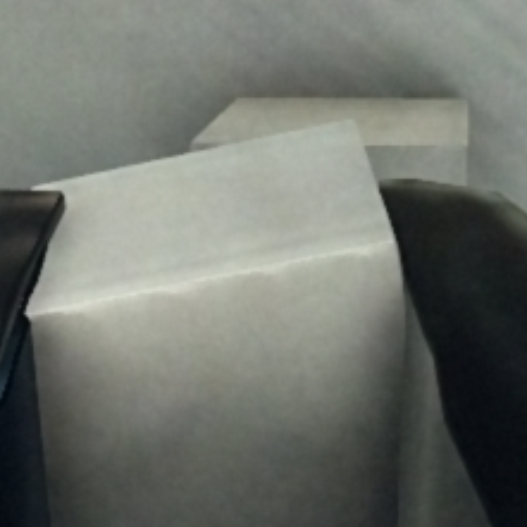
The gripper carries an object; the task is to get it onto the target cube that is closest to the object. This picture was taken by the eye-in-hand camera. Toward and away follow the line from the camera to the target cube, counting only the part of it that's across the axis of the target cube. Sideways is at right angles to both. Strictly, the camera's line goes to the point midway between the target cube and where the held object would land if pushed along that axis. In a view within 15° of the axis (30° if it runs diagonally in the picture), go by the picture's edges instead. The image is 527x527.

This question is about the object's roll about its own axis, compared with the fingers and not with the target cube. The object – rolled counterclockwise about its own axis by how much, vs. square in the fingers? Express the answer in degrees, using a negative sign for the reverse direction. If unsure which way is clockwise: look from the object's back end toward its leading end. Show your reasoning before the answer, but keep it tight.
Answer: Across its leading end, its midline runs from (73, 329) to (381, 268)
Square in the fingers, that would run from (68, 304) to (383, 293)
So it's rolled about 10° counterclockwise
Final answer: 10
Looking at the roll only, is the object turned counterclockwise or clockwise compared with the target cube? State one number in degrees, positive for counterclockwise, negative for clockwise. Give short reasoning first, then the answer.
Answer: Across its leading end, its midline runs from (73, 329) to (381, 268)
Matched to the target cube, that would run from (68, 304) to (383, 294)
So it's rolled about 11° counterclockwise
Final answer: 11
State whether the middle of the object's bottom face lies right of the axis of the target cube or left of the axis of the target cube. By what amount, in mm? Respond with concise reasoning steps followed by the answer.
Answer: Leading end at (225, 299), target cube at (324, 277)
Gap along the axis ≈ 19.8 mm
Pushed straight on, it lands at (259, 240)
Its miss has a component of 74.8 px left
Scale that way ≈ 9.5 px/mm
Offset = 74.8 / 9.5 = 7.9 mm
Final answer: Left, 7.9 mm
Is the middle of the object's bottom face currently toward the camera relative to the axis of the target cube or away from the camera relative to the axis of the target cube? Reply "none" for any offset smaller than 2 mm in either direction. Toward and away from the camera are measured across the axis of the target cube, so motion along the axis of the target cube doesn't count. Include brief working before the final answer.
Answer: Leading end at (225, 299), target cube at (324, 277)
Gap along the axis ≈ 19.8 mm
Pushed straight on, it lands at (259, 240)
Its miss has a component of 7.1 px toward the camera
Scale that way ≈ 9.03 px/mm
Offset = 7.1 / 9.03 = 0.8 mm
Final answer: none
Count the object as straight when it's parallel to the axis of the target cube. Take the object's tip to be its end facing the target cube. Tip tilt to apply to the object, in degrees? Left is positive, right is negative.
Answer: -12°
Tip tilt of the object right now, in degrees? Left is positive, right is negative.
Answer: +12°
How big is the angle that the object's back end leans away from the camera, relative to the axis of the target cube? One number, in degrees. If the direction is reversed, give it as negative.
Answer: 1
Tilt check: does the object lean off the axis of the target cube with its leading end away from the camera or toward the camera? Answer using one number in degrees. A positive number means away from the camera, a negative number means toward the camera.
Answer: -1
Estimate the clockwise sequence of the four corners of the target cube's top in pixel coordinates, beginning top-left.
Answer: (187, 141), (469, 144), (458, 410), (195, 396)
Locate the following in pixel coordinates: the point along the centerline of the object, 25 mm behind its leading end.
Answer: (225, 443)
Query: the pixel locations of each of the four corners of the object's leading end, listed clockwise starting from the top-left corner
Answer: (30, 185), (354, 116), (406, 404), (112, 459)
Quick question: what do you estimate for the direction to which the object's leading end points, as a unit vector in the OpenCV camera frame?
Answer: [0.02, -0.41, 0.91]
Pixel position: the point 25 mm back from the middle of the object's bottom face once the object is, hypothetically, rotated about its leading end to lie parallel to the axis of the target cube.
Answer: (161, 410)
